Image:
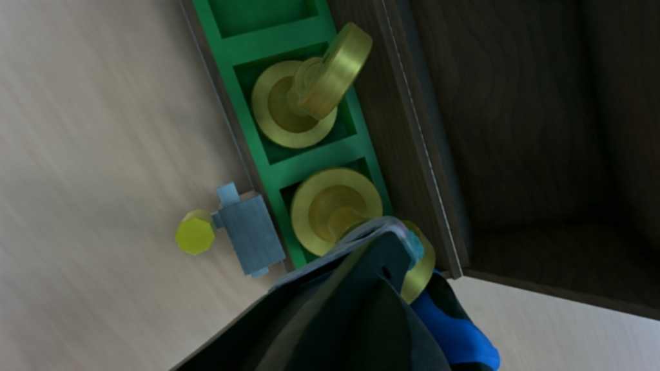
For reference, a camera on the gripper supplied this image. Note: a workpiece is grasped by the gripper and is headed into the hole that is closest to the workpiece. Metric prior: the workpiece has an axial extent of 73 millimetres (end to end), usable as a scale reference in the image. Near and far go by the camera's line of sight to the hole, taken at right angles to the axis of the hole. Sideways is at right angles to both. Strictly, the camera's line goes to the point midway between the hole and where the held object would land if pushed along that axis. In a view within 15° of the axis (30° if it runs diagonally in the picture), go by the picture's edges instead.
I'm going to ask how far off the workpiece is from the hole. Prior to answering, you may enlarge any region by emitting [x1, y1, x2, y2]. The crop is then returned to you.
[210, 1, 580, 371]
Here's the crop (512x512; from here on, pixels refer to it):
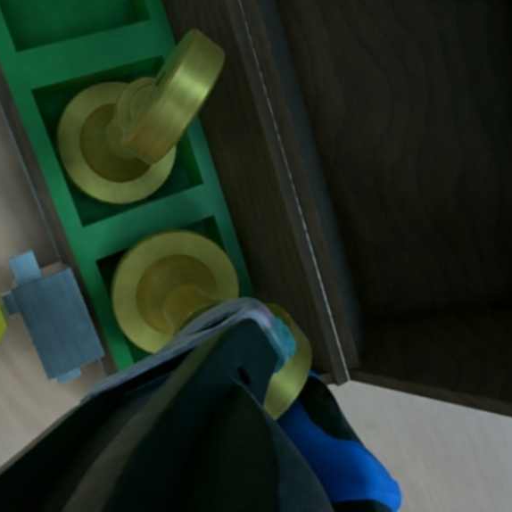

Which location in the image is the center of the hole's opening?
[177, 296]

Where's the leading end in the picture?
[173, 290]

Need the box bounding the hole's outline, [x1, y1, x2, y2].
[94, 213, 251, 382]

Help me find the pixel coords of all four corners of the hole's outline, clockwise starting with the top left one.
[94, 260], [214, 213], [251, 329], [140, 382]

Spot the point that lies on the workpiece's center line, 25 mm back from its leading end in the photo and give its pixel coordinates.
[192, 314]

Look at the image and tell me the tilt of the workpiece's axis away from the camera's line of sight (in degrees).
19

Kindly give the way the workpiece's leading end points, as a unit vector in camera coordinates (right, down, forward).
[-0.18, -0.17, 0.97]

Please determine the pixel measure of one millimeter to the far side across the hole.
2.8

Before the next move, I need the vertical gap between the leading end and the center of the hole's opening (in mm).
5.8

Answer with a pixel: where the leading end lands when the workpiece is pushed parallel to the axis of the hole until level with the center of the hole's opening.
[167, 288]

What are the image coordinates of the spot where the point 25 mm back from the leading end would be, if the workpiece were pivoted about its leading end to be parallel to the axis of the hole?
[203, 303]

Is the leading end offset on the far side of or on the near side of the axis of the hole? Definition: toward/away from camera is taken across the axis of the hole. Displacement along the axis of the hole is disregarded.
near side

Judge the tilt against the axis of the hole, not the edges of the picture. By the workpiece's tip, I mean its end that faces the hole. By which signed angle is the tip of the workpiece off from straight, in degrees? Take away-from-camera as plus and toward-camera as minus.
+4°

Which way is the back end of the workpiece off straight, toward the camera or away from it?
Toward the camera, by 4°.
